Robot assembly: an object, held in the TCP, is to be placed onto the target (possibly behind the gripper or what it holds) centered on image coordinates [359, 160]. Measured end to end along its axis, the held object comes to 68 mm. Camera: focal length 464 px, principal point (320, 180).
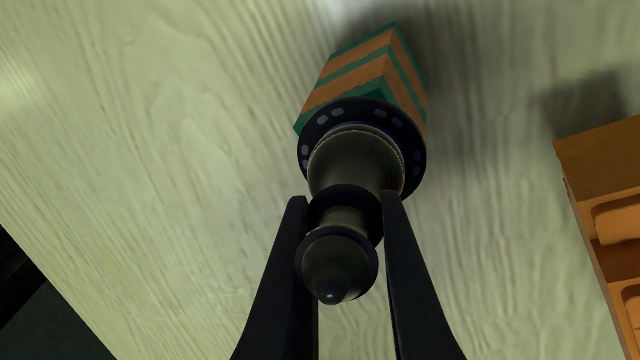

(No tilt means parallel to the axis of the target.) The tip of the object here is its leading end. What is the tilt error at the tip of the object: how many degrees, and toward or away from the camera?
17° away from the camera
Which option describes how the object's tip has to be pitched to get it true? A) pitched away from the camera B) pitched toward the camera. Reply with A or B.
B
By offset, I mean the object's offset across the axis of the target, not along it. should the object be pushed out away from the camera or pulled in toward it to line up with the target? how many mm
pushed out away from the camera, 1 mm
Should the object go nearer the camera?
No
